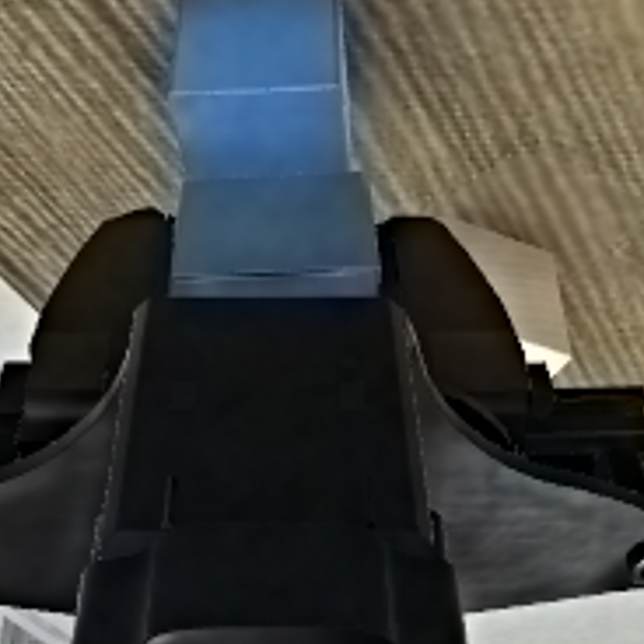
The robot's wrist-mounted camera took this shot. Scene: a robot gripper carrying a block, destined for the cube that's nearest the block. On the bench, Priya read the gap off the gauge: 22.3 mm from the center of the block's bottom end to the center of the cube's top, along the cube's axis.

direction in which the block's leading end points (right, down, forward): [-0.01, -0.51, 0.86]

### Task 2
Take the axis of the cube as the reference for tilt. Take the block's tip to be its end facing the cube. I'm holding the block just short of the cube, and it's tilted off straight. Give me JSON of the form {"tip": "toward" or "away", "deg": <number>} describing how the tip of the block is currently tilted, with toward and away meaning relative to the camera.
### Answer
{"tip": "away", "deg": 18}

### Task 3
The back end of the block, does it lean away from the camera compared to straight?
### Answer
No
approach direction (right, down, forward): [0.00, -0.75, 0.66]
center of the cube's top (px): (263,155)

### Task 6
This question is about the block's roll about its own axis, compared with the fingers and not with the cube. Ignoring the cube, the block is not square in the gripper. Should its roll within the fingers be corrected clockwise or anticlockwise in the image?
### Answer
Clockwise
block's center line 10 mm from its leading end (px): (278,286)

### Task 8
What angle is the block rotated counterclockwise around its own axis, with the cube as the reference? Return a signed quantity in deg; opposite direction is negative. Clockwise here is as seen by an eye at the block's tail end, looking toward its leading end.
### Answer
-3

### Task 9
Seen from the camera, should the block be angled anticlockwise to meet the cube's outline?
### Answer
Yes
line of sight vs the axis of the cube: 44 deg
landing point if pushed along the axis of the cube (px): (279,157)
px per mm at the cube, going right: 5.8

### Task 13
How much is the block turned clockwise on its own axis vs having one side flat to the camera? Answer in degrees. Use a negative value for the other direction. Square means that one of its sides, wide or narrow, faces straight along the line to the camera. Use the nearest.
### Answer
-3
